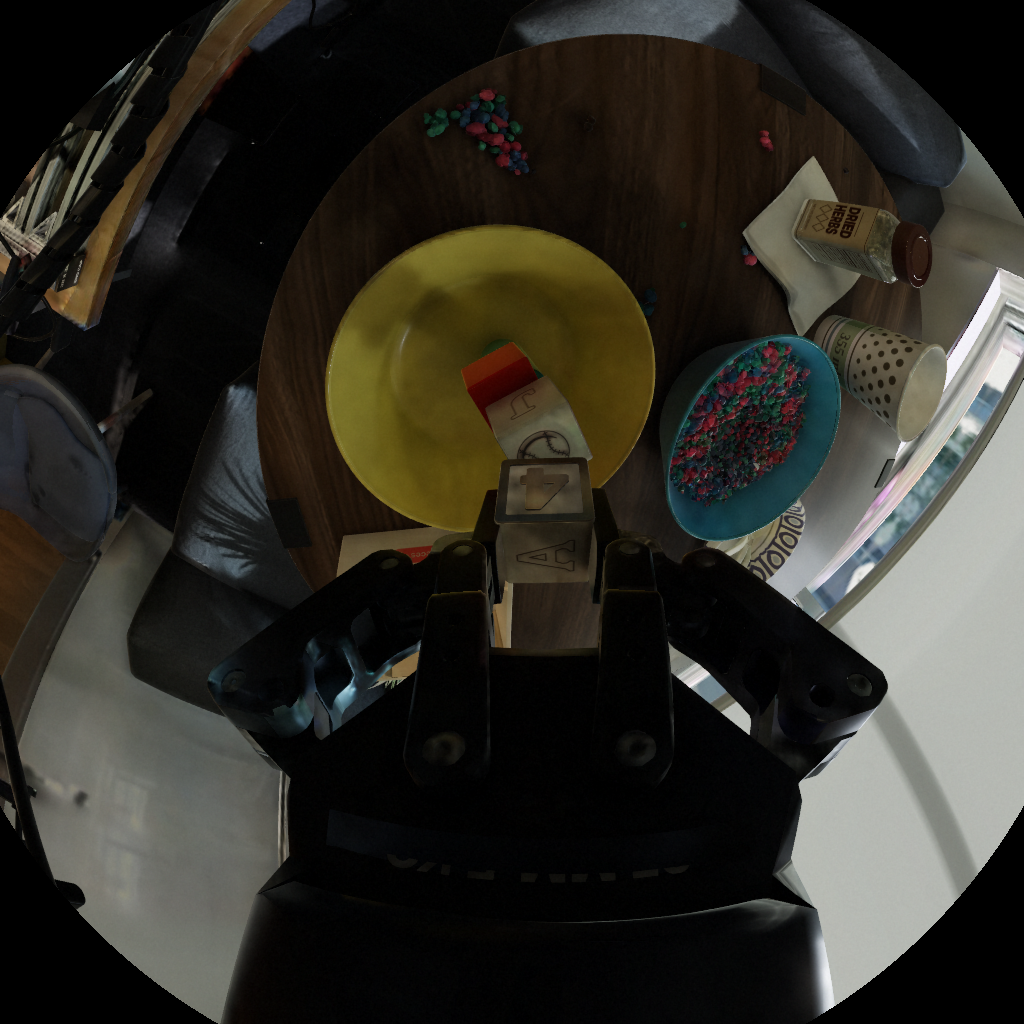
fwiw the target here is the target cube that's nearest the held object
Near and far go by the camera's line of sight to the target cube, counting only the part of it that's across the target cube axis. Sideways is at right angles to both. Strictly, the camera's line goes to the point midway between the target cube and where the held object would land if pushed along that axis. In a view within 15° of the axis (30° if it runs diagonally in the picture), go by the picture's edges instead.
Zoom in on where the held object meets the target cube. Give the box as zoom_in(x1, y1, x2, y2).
zoom_in(360, 300, 630, 570)
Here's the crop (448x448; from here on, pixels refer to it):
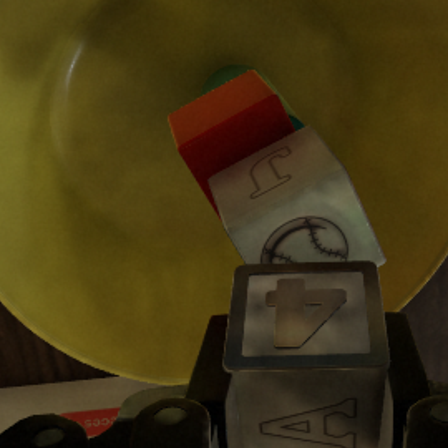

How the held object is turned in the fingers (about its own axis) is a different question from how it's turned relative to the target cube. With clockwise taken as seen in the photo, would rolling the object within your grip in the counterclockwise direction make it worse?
Yes

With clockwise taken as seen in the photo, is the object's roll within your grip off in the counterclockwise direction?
Yes

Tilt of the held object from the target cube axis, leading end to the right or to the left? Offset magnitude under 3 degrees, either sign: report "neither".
Right

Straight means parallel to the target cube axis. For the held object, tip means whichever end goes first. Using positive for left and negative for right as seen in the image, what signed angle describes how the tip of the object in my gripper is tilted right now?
-15°

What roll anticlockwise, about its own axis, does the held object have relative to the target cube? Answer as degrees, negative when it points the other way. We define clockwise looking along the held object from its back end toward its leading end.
-21

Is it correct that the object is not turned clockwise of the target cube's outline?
No

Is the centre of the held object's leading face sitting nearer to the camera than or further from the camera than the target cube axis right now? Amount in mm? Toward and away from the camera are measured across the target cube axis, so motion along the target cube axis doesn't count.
Further, 5.9 mm

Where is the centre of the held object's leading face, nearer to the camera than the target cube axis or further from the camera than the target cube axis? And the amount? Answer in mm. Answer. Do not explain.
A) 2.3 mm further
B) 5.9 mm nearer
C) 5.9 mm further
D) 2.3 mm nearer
C

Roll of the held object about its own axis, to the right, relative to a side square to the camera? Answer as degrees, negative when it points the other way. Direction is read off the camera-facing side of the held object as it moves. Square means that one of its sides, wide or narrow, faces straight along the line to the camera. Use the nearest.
-2
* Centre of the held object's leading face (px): (308, 316)
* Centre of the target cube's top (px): (310, 247)
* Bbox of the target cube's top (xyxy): [223, 166, 389, 321]
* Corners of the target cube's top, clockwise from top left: (223, 230), (345, 166), (389, 264), (279, 321)
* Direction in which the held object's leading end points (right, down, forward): [0.06, -0.69, 0.72]
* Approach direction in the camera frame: [-0.19, -0.61, 0.77]
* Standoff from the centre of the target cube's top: 15.5 mm
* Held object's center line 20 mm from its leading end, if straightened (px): (334, 374)
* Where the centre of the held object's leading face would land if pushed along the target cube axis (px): (292, 279)
